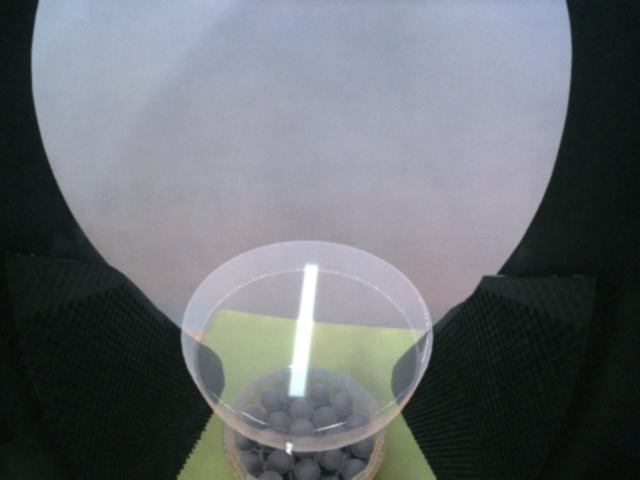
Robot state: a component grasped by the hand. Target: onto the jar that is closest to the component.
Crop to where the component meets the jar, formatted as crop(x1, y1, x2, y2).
crop(140, 90, 530, 480)
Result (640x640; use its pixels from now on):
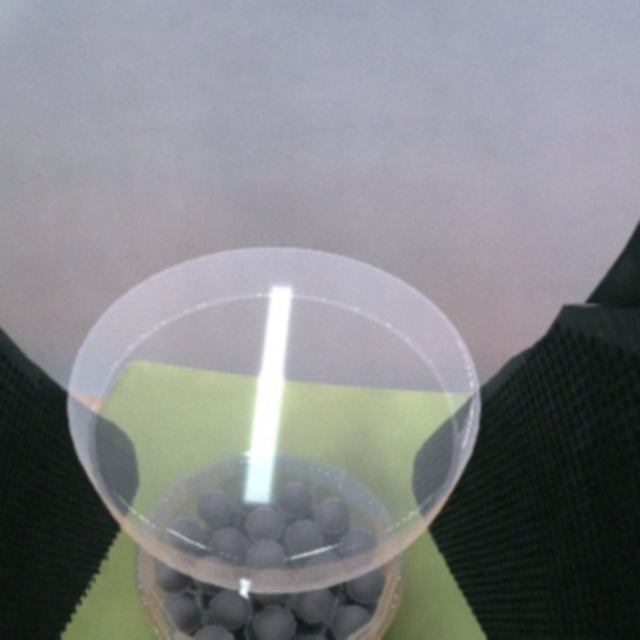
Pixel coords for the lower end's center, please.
(274, 410)
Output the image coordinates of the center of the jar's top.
(269, 547)
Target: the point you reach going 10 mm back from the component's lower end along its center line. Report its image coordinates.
(273, 368)
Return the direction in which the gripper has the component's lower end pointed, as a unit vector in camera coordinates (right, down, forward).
[-0.03, 0.84, 0.54]
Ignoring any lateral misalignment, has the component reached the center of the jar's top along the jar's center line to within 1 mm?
No
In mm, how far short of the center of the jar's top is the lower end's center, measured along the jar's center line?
34.2 mm
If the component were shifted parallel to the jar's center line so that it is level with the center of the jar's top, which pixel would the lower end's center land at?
(270, 518)
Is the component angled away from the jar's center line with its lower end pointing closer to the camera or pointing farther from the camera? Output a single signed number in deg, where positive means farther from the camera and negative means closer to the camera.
6
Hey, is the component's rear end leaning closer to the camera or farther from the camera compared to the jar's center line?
Closer
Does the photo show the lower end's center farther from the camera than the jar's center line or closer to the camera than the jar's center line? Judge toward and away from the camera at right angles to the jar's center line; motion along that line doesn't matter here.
Farther
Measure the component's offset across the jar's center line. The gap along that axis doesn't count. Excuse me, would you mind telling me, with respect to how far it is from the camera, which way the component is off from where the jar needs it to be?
Too far from the camera
